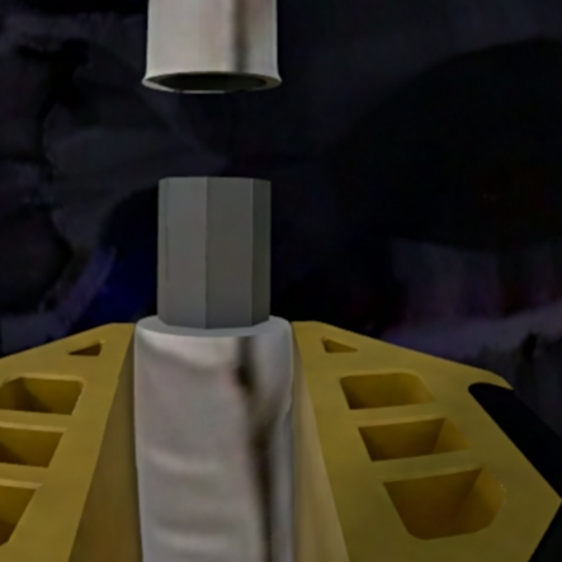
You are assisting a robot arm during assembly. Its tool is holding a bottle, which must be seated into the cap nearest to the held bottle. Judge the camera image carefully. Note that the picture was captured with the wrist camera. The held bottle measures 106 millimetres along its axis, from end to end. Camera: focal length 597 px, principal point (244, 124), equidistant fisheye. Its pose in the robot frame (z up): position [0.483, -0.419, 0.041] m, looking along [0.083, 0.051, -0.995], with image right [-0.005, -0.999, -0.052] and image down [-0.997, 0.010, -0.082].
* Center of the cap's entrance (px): (212, 83)
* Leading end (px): (214, 180)
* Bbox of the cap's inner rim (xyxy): [156, 73, 266, 91]
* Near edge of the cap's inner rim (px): (212, 73)
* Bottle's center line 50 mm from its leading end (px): (215, 484)
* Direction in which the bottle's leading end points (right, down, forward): [0.00, -0.99, 0.17]
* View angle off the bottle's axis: 86°
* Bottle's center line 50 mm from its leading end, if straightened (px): (218, 473)
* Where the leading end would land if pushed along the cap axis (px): (214, 76)
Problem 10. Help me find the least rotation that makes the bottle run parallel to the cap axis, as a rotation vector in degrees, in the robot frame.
[0, -5, 0]
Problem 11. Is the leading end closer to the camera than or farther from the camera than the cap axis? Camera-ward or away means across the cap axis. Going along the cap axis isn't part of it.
Closer
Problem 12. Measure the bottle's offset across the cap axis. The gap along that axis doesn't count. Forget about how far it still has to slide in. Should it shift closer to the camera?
No
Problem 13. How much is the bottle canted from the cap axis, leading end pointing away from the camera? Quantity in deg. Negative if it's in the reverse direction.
4
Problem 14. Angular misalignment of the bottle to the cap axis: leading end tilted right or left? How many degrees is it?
0°
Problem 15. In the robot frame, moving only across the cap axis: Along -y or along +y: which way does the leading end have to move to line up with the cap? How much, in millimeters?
+y, 1.1 mm
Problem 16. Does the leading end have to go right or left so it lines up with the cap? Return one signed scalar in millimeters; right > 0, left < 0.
-0.3
